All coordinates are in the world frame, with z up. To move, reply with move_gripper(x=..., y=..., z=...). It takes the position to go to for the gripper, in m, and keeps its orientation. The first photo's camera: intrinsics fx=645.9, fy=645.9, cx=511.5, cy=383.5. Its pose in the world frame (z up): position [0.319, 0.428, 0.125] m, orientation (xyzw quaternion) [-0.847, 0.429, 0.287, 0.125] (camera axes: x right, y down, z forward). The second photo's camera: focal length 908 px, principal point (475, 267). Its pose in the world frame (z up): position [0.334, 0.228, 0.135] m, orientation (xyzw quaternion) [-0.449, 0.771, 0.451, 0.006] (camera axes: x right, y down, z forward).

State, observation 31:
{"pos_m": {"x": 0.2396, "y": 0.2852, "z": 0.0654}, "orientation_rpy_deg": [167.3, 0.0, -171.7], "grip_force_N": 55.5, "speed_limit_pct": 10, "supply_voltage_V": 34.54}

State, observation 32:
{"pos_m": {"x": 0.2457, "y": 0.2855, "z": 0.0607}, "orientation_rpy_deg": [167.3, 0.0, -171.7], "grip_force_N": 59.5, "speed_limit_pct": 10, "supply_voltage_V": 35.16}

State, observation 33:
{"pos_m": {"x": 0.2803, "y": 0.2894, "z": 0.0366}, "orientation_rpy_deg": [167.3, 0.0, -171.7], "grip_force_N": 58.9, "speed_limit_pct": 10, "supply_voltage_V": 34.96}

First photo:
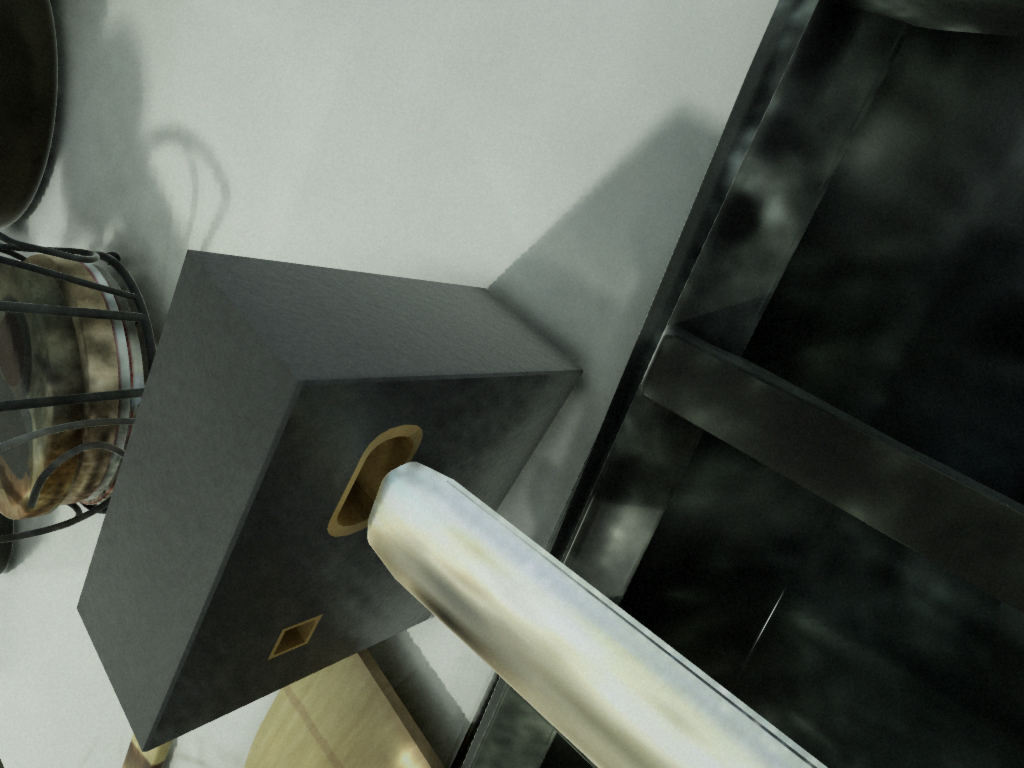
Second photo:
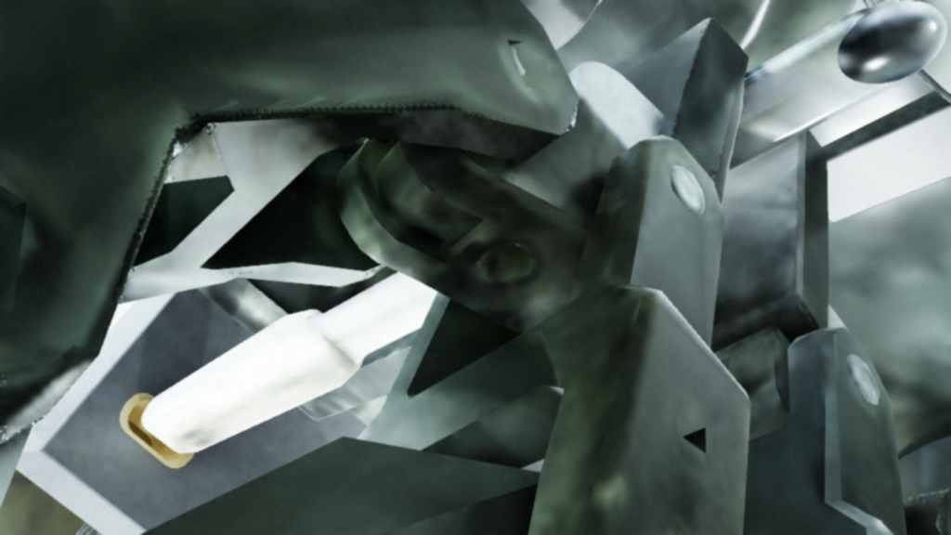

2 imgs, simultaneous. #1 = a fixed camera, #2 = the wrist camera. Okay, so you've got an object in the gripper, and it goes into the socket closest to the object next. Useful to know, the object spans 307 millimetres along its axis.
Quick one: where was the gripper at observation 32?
{"x": 0.2457, "y": 0.2855, "z": 0.0607}
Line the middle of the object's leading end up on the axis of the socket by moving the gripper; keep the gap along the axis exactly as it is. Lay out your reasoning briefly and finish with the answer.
Now at {"x": 0.2803, "y": 0.2894, "z": 0.0366}
Move by {"x": 0.0002, "y": 0.0000, "z": -0.0001}
x: 0.2803 + 0.0002 = 0.2805
y: 0.2894 + 0.0000 = 0.2894
z: 0.0366 - 0.0001 = 0.0365
Answer: move_gripper(x=0.2805, y=0.2894, z=0.0365)
